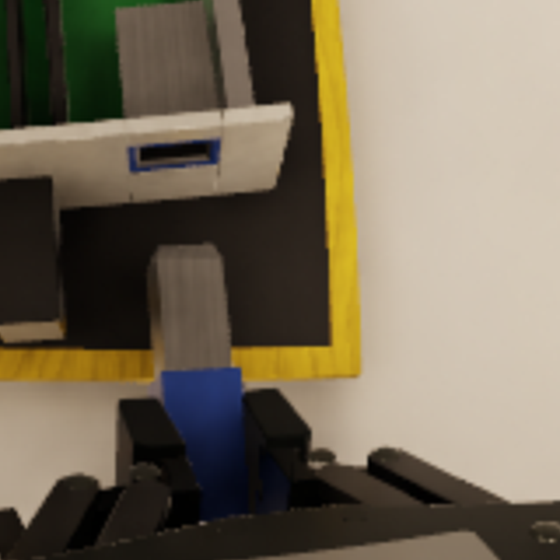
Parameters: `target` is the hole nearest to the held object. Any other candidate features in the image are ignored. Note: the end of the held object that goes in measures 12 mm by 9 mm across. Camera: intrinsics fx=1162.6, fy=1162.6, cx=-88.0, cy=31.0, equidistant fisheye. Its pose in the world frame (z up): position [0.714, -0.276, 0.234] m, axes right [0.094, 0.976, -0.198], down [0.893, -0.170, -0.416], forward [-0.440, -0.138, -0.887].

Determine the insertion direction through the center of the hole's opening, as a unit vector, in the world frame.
[-1.00, 0.08, -0.04]
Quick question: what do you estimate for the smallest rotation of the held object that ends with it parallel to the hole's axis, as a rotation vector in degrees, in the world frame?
[0, 2, 0]
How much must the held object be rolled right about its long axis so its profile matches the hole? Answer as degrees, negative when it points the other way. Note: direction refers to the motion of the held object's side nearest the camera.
-11.9
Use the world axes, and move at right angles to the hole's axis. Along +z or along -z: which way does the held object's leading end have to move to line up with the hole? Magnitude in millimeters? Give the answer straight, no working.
1.8 mm +z
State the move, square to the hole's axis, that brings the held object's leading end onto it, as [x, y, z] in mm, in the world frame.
[-0.1, 0.1, 1.8]
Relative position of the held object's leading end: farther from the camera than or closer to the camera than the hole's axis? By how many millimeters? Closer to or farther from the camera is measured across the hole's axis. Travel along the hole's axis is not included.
1.8 mm farther
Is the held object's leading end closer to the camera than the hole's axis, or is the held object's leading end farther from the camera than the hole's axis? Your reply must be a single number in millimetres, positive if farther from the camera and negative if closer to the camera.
+1.8
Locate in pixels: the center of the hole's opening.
(174, 156)
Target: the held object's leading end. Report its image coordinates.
(182, 250)
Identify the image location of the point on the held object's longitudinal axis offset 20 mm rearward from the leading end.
(192, 359)
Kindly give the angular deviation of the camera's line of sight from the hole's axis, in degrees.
69.6
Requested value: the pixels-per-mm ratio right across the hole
5.4
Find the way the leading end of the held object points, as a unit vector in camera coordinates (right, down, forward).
[-0.01, -0.87, 0.49]
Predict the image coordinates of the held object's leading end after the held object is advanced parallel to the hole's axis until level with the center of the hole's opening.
(173, 159)
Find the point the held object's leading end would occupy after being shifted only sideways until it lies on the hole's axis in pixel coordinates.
(183, 248)
